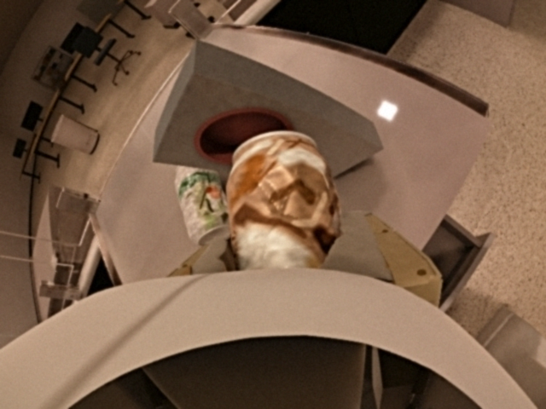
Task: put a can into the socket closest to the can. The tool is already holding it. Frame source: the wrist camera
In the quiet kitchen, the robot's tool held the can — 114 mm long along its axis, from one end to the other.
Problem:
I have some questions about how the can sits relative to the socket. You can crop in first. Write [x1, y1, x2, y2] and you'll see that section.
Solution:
[130, 20, 400, 290]
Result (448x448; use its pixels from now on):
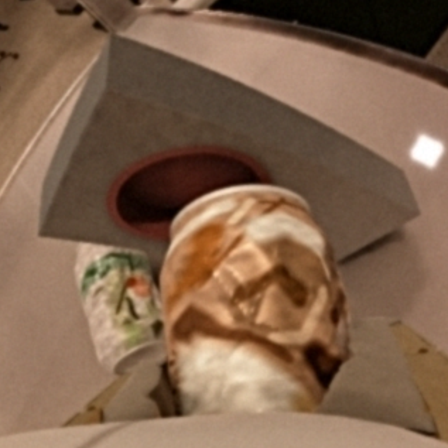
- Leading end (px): (240, 227)
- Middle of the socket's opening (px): (190, 201)
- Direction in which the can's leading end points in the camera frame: [-0.15, -0.93, 0.33]
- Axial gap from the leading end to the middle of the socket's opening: 23 mm
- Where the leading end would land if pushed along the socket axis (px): (232, 179)
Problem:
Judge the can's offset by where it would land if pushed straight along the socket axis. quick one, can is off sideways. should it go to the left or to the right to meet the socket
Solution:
to the left
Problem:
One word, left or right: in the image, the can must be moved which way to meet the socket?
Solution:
left
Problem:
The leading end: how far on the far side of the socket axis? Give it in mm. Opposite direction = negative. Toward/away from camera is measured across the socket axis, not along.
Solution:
-12
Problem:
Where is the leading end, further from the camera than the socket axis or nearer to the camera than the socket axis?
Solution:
Nearer
